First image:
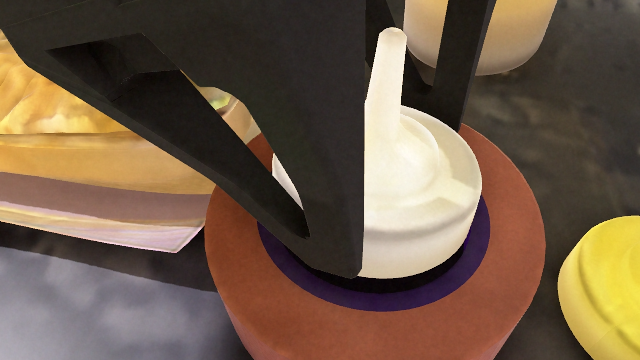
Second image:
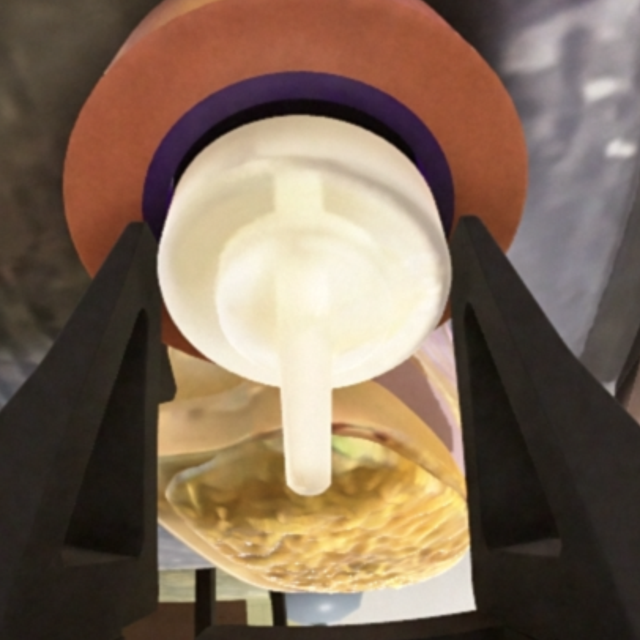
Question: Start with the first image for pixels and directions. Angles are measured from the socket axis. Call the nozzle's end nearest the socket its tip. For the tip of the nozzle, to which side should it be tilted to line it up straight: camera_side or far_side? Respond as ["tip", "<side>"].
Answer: ["tip", "far_side"]
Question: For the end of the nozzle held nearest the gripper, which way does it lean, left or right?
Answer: right
